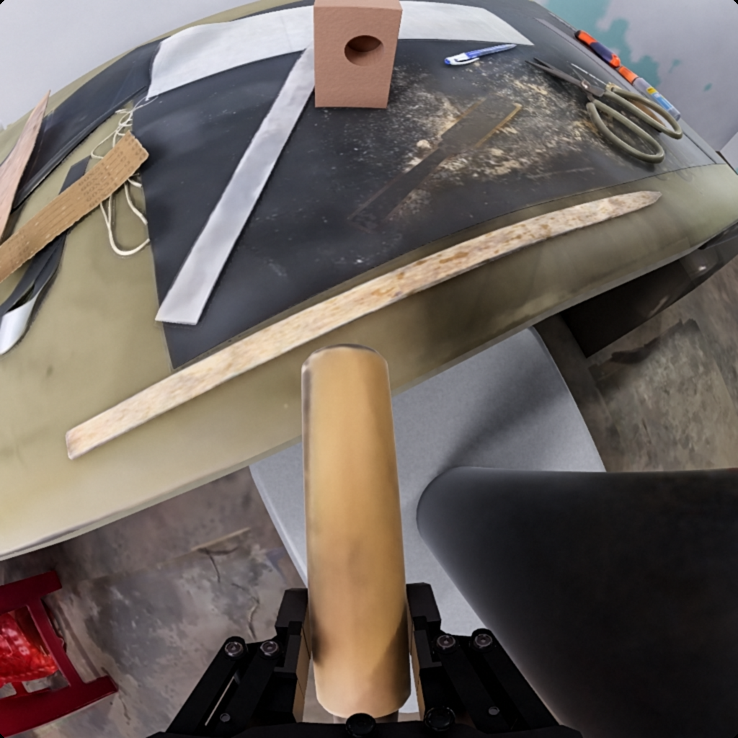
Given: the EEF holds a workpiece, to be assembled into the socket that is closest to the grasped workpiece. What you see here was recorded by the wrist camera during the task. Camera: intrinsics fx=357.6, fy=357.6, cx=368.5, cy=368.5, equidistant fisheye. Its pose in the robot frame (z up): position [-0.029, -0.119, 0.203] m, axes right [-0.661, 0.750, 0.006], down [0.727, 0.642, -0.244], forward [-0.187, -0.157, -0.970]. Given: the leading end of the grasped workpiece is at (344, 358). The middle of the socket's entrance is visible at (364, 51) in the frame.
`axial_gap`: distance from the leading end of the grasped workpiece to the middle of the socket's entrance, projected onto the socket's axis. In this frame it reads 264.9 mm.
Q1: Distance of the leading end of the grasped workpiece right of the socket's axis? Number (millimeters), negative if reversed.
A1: -16.2

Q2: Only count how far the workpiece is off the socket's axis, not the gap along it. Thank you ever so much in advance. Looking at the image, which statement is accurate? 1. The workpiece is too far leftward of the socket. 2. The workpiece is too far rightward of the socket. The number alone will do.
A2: 1

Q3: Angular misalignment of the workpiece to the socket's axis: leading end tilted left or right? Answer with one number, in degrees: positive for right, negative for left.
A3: -1

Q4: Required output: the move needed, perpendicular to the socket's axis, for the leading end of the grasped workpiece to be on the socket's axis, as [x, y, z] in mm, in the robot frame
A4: [-11.2, 11.8, -10.9]

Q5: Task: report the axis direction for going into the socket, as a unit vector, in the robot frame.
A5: [-0.72, -0.69, 0.00]

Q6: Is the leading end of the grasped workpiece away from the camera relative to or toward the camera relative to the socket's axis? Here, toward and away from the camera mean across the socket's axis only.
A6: toward

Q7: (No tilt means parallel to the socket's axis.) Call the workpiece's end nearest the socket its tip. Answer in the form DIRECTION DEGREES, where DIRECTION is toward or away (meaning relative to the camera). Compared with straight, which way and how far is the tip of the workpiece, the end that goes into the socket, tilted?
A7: away 11

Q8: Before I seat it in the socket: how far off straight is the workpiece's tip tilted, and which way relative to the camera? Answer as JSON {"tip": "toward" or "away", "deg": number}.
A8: {"tip": "away", "deg": 11}

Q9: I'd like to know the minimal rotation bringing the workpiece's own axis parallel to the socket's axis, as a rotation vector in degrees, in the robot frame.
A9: [-8, 8, -1]
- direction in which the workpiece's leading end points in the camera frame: [-0.06, -0.90, 0.43]
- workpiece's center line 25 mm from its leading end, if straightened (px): (346, 425)
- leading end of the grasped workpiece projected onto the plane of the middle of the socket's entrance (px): (344, 40)
